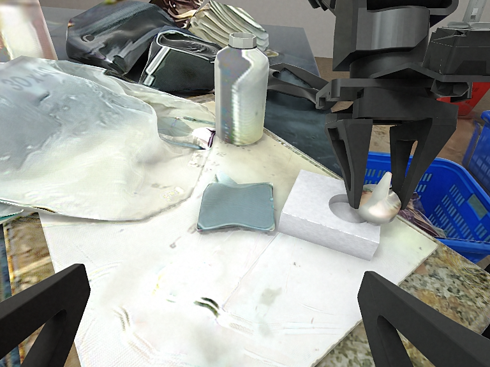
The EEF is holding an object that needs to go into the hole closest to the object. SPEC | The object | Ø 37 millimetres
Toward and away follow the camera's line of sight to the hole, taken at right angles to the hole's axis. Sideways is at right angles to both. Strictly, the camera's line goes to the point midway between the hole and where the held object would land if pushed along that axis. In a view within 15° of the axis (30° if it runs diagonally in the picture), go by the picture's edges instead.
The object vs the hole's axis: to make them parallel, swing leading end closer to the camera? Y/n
Yes

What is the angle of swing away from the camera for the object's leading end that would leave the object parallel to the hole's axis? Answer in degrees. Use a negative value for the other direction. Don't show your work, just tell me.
-4.7

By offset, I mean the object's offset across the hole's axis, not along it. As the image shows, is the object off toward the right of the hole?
Yes

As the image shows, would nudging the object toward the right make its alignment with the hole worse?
Yes
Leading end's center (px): (373, 208)
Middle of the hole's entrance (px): (350, 207)
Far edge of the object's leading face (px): (378, 196)
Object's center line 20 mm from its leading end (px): (380, 192)
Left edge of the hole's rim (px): (329, 199)
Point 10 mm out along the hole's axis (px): (353, 199)
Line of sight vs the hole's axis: 51.1 degrees
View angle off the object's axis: 47.8 degrees
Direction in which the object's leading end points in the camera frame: [0.00, 0.74, 0.67]
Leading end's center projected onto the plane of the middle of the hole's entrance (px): (372, 211)
